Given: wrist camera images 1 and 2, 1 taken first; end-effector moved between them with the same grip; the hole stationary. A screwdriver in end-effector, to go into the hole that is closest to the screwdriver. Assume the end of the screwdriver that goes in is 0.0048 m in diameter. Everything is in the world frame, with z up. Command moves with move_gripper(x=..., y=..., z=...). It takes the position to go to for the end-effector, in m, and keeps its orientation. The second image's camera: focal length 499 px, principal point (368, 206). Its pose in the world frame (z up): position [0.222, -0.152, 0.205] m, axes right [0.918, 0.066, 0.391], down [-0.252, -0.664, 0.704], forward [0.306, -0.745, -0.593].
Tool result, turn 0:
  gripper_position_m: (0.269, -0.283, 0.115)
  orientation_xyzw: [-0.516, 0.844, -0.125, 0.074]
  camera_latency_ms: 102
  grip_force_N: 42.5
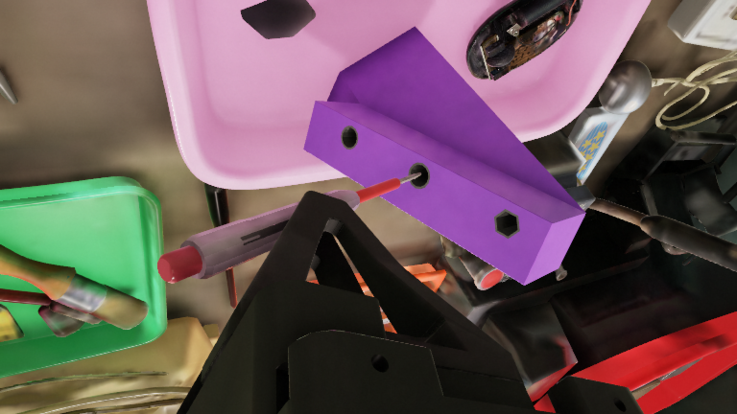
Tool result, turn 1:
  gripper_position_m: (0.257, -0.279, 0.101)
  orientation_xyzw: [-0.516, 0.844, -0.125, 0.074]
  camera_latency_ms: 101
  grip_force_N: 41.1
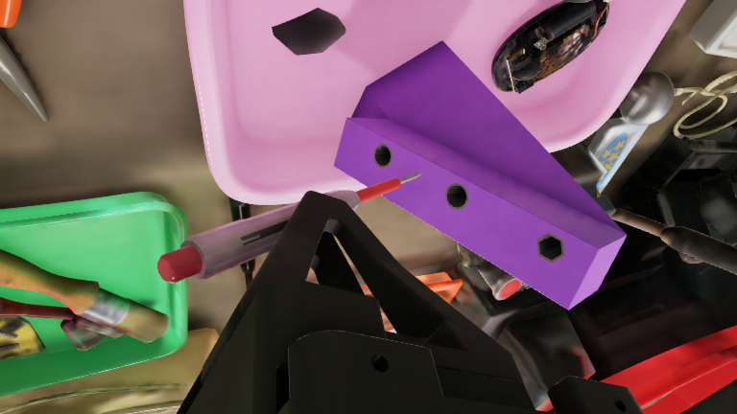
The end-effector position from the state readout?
(0.257, -0.279, 0.101)

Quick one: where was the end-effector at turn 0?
(0.269, -0.283, 0.115)

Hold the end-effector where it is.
move_gripper(x=0.257, y=-0.279, z=0.101)

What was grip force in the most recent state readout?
41.1 N
